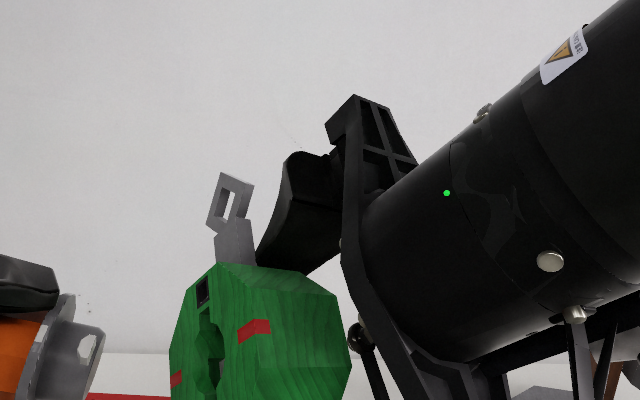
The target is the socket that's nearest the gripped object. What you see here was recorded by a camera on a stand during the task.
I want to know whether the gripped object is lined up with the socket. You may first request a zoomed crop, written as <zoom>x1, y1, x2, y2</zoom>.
<zoom>0, 40, 360, 400</zoom>
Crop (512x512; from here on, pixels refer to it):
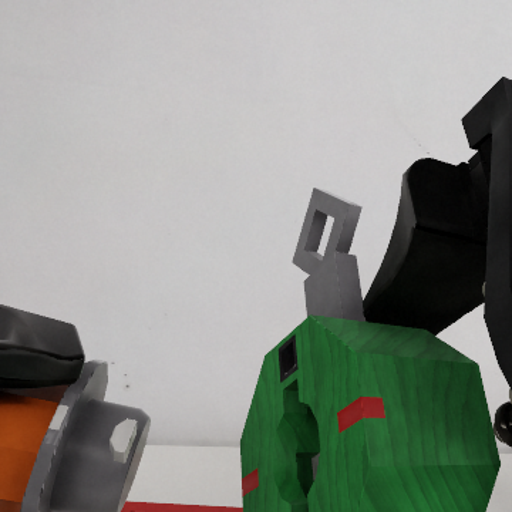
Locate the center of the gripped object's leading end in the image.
(135, 465)
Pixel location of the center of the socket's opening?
(295, 452)
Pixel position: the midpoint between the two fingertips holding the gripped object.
(50, 448)
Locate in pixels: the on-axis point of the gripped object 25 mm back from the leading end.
(14, 442)
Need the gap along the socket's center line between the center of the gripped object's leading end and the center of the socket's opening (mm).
39.8 mm
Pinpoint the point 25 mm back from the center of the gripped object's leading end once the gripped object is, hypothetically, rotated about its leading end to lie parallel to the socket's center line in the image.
(6, 467)
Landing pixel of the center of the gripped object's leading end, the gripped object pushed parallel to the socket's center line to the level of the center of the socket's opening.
(295, 461)
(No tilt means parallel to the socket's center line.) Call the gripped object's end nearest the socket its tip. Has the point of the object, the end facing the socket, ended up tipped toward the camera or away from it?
Toward the camera
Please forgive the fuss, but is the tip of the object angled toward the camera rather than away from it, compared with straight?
Yes
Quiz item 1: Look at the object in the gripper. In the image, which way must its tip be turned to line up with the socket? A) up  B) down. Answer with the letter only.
A
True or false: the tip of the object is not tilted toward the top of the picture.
True
